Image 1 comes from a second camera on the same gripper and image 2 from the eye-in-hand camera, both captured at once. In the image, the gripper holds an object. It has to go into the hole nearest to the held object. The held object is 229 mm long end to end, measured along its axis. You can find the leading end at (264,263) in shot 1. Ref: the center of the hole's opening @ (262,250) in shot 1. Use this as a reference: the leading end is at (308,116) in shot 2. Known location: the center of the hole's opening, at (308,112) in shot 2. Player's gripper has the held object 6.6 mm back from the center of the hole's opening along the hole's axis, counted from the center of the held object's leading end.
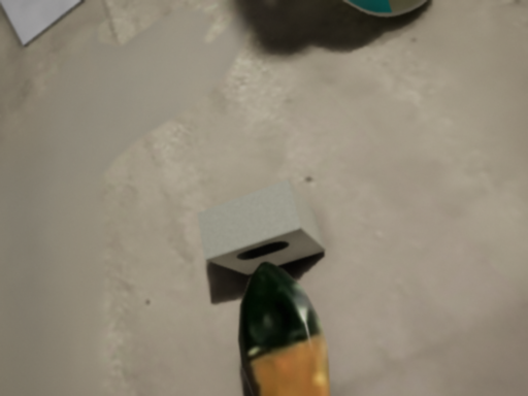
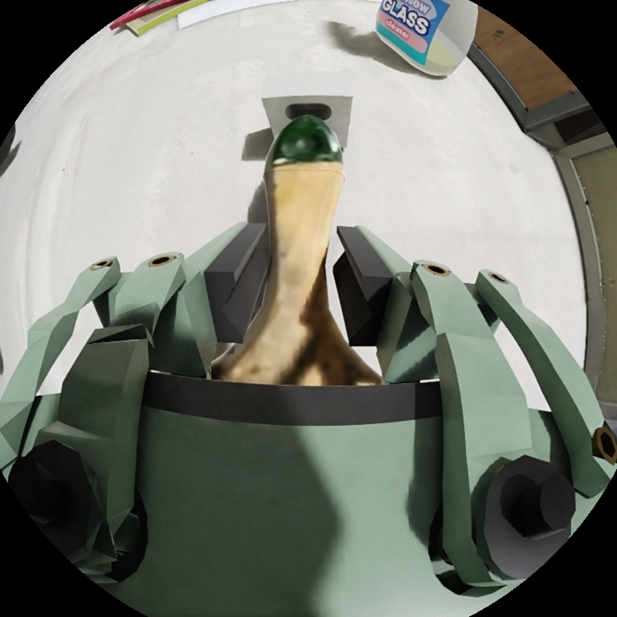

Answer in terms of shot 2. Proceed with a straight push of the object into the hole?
Not yet. Shift the object 2.6 mm further from the camera. Then push it straight in.
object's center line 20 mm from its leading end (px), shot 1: (273,307)
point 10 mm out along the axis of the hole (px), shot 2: (307,124)
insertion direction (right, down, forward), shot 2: [0.05, -1.00, -0.02]
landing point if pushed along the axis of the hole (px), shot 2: (308,109)
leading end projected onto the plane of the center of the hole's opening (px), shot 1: (261,249)
